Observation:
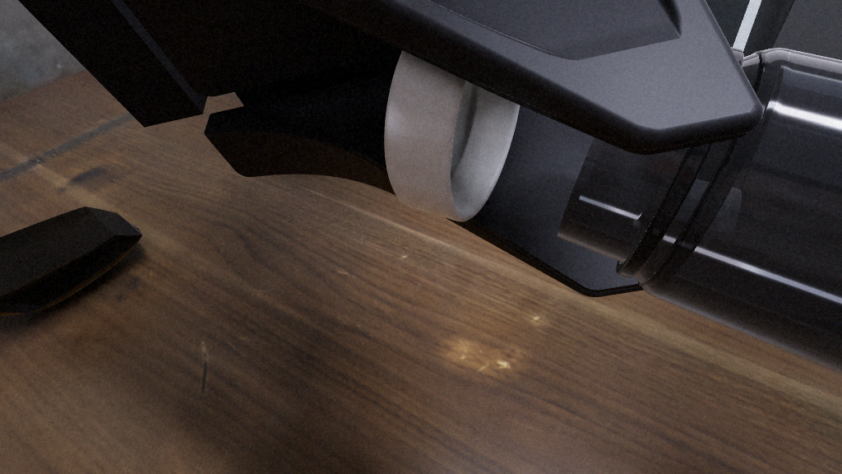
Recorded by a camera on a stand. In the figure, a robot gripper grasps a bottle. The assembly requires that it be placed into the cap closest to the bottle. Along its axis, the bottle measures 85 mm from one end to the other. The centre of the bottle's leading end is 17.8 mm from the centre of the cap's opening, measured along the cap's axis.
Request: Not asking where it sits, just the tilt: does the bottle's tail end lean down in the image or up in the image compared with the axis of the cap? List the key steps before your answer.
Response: Leading end at (596, 147)
30 mm back along its center line: (821, 218)
If it were straight, that would be at (835, 196)
The difference has a component of 25.3 px down in the image
At about 8.08 px/mm, that's 25.3 / 8.08 = 3.1 mm
Its tail end leans asin(3.1 / 30) = 6° that way, so its leading end points up in the image
=> down
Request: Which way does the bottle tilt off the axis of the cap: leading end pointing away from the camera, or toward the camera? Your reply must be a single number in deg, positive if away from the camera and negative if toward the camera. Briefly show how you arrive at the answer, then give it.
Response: If it were straight, the bottle would be seen about 86° from end-on
It's seen about 87° from end-on
Its tail end leans 87 - 86 = 1° away from the camera, so its leading end points toward the camera
=> -1
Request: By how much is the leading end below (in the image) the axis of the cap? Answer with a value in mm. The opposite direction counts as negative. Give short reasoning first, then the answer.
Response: Leading end at (596, 147), cap at (491, 124)
Gap along the axis ≈ 17.8 mm
Pushed straight in, it lands at (489, 125)
Its miss has a component of 1.9 px down in the image
Scale that way ≈ 6.04 px/mm
Offset = 1.9 / 6.04 = 0.3 mm
=> 0.3
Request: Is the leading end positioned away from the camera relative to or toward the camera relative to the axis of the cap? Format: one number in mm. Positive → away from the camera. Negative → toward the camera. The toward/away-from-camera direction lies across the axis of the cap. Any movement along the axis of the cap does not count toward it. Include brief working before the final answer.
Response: Leading end at (596, 147), cap at (491, 124)
Gap along the axis ≈ 17.8 mm
Pushed straight in, it lands at (489, 125)
Its miss has a component of 1.1 px toward the camera
Scale that way ≈ 1.71 px/mm
Offset = 1.1 / 1.71 = 0.6 mm
=> -0.6
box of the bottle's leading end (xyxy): [557, 44, 639, 236]
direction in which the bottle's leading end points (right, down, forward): [-0.86, -0.38, 0.33]
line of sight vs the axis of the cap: 73 degrees
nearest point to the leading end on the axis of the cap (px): (597, 145)
